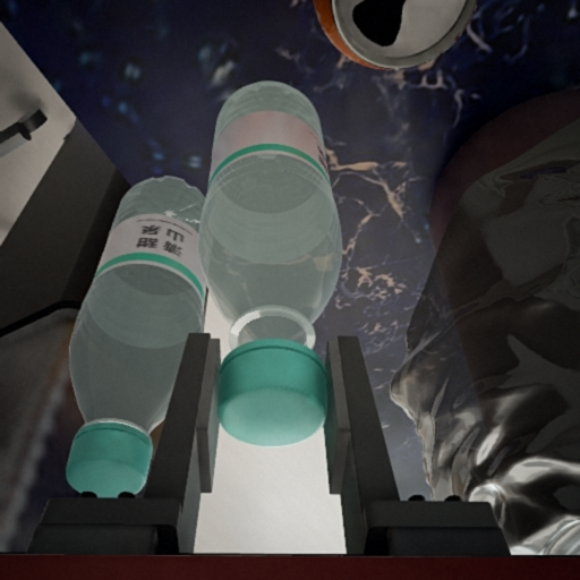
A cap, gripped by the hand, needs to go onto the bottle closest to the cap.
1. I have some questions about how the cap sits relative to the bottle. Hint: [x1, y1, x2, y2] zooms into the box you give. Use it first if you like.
[110, 190, 400, 480]
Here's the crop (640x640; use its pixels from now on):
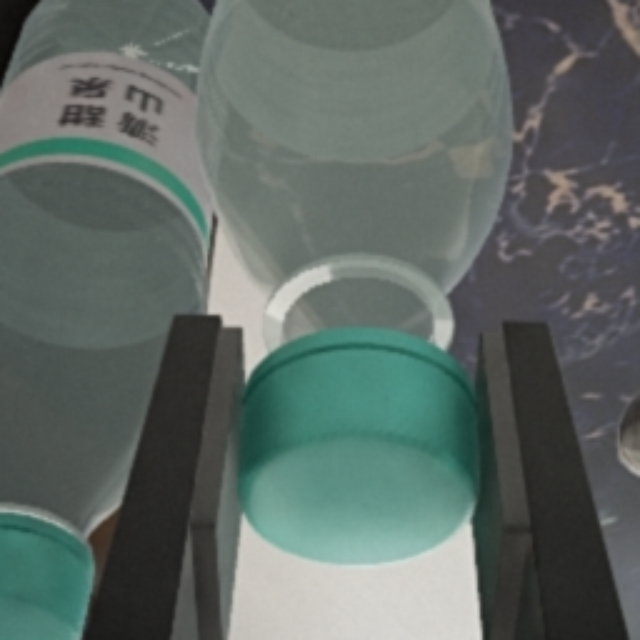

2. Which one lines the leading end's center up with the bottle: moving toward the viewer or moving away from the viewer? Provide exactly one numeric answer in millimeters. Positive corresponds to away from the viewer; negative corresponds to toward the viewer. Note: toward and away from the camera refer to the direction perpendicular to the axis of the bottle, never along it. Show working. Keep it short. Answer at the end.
Leading end at [359, 406], bottle at [358, 333]
Gap along the axis ≈ 28.2 mm
Pushed straight on, it lands at [356, 272]
Its miss has a component of 60.6 px toward the viewer
Scale that way ≈ 4.43 px/mm
Offset = 60.6 / 4.43 = 13.7 mm
=> 13.7
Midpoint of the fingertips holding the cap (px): [359, 398]
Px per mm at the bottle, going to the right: 6.0
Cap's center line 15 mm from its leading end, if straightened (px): [360, 491]
